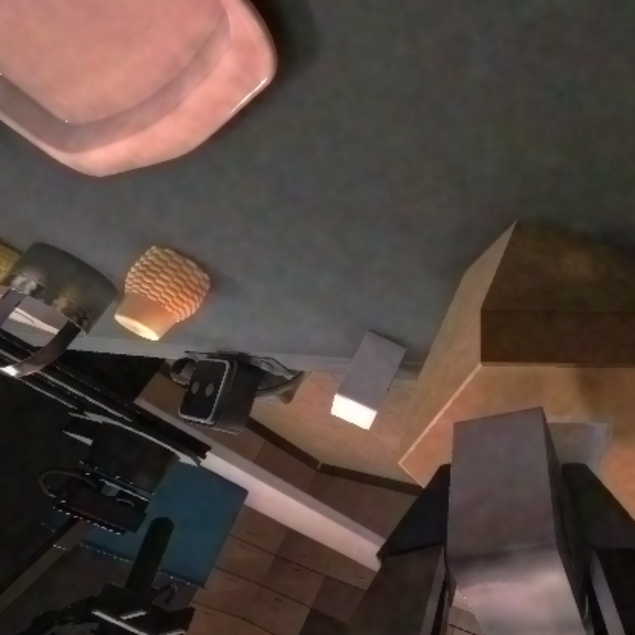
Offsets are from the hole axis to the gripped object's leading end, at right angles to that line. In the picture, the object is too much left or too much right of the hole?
Too much left

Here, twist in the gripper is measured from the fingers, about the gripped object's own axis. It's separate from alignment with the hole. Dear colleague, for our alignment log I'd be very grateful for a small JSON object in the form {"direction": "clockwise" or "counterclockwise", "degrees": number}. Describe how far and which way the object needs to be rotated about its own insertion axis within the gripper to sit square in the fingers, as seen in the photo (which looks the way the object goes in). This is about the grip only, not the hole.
{"direction": "clockwise", "degrees": 15}

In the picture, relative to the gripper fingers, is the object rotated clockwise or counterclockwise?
It's rotated counterclockwise.

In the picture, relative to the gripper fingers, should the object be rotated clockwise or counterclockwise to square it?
It should be rotated clockwise.

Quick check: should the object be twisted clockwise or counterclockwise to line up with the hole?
clockwise

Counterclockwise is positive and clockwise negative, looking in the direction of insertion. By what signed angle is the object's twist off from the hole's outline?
+16°

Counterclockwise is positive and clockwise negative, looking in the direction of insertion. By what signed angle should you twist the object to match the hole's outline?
-16°

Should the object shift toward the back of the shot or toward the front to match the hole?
Toward the back

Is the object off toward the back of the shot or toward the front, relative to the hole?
Toward the front

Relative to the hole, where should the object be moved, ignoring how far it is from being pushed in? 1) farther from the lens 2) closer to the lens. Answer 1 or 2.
1

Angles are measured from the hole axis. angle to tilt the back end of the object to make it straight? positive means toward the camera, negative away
-3°

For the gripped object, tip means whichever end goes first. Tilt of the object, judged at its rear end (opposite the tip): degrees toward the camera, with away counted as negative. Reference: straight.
3°
